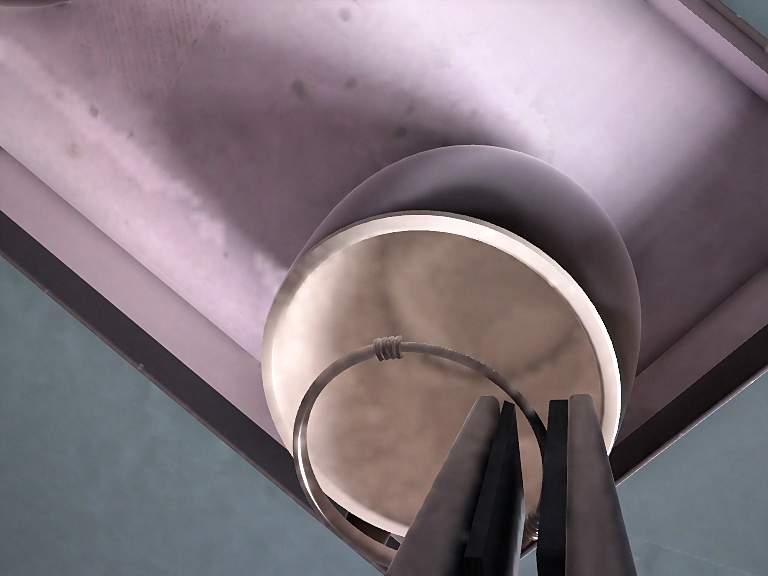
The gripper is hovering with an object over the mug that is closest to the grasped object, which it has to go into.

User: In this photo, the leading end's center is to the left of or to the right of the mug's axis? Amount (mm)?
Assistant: right, 4.3 mm
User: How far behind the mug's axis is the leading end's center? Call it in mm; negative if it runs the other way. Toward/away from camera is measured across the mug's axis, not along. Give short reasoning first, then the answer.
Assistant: Leading end at (423, 455), mug at (425, 393)
Gap along the axis ≈ 10.8 mm
Pushed straight in, it lands at (435, 425)
Its miss has a component of 25.1 px away from the viewer
Scale that way ≈ 4.4 px/mm
Offset = 25.1 / 4.4 = 5.7 mm
Final answer: 5.7
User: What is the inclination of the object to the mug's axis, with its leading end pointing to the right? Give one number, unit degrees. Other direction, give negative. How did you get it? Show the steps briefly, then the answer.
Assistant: Leading end at (423, 455)
10 mm back along its center line: (410, 489)
If it were straight, that would be at (410, 487)
The difference has a component of 1.2 px to the right
At about 6.05 px/mm, that's 1.2 / 6.05 = 0.2 mm
Its tail end leans asin(0.2 / 10) = 1° that way, so its leading end points to the left
Final answer: -1
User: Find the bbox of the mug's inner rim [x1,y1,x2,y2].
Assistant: [274, 228, 602, 534]
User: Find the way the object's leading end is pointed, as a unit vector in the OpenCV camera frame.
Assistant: [0.27, -0.33, 0.91]
